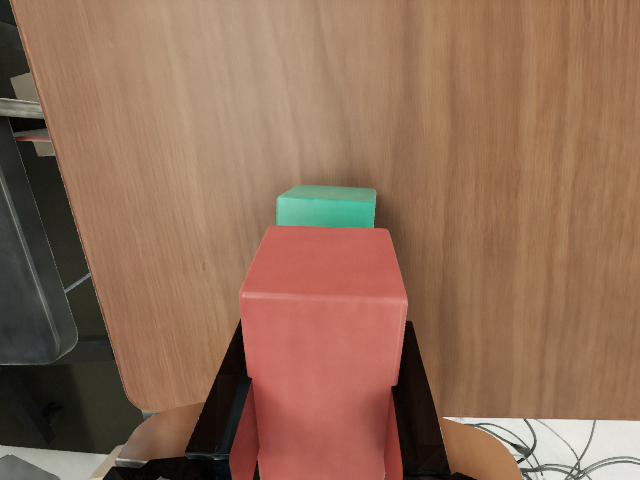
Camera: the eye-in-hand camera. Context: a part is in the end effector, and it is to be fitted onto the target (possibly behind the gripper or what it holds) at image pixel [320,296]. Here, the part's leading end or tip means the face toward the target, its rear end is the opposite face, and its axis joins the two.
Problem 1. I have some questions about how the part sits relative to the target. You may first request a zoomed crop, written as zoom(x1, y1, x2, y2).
zoom(110, 100, 470, 460)
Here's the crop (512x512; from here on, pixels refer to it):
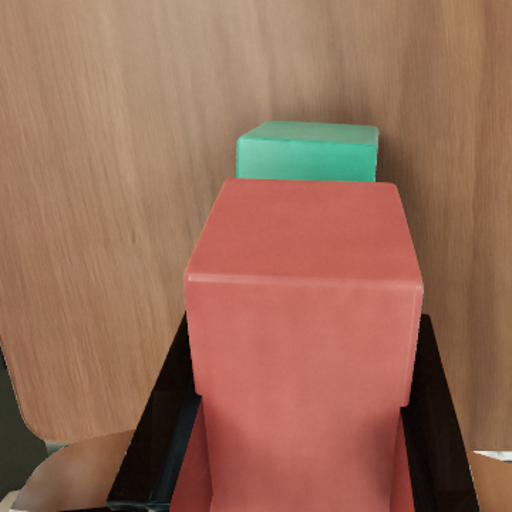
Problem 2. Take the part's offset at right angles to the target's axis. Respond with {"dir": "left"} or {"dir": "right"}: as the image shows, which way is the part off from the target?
{"dir": "right"}
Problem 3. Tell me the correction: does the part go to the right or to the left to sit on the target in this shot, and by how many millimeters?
To the left, 4.4 millimeters
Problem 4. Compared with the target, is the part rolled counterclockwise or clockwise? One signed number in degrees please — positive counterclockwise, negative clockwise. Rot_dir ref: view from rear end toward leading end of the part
1
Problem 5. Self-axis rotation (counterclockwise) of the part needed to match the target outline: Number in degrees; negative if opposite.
-1
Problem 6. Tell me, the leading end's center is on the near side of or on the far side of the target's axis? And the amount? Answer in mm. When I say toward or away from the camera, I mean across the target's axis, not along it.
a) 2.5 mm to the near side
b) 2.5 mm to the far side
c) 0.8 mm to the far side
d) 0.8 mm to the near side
b
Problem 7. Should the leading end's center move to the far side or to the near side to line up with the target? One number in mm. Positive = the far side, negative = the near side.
-2.5
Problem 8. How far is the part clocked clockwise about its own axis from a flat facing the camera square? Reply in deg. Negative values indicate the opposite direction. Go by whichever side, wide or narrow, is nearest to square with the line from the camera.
-3
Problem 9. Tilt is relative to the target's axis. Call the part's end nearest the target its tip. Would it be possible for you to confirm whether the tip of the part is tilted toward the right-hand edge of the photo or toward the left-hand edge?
It is tilted toward the left-hand edge.
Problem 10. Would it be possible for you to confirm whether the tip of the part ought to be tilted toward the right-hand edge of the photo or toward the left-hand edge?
It ought to be tilted toward the right-hand edge.
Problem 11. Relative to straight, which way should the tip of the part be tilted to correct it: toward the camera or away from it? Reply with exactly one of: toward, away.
away
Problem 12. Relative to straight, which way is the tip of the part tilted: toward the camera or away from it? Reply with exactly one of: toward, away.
toward
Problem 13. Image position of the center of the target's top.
(299,279)
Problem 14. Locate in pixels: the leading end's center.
(308,318)
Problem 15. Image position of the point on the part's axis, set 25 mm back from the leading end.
(300,426)
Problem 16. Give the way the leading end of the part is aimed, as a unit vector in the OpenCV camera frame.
[0.07, -0.44, 0.90]
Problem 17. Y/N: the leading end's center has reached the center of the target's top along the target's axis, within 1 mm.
no
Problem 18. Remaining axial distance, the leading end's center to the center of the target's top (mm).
9.7 mm
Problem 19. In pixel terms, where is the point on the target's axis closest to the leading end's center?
(290,300)
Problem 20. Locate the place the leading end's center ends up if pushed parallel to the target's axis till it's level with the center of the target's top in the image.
(315,296)
